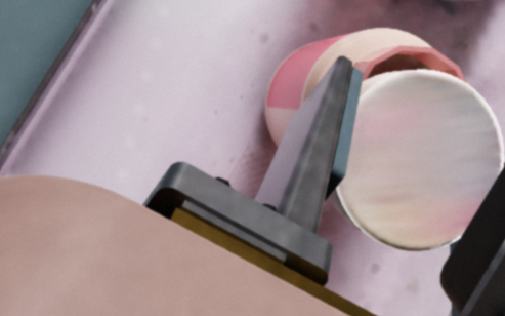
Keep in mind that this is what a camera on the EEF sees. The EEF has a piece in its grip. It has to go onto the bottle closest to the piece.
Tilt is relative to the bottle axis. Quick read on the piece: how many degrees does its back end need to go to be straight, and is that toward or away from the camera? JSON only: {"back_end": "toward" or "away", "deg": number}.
{"back_end": "away", "deg": 2.2}

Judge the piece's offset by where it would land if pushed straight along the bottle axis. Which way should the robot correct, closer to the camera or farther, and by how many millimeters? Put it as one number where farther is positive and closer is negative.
+5.7 mm

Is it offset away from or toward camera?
Toward

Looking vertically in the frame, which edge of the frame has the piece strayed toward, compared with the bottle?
The bottom edge

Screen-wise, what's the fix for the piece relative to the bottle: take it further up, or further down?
Take it further up on the screen.
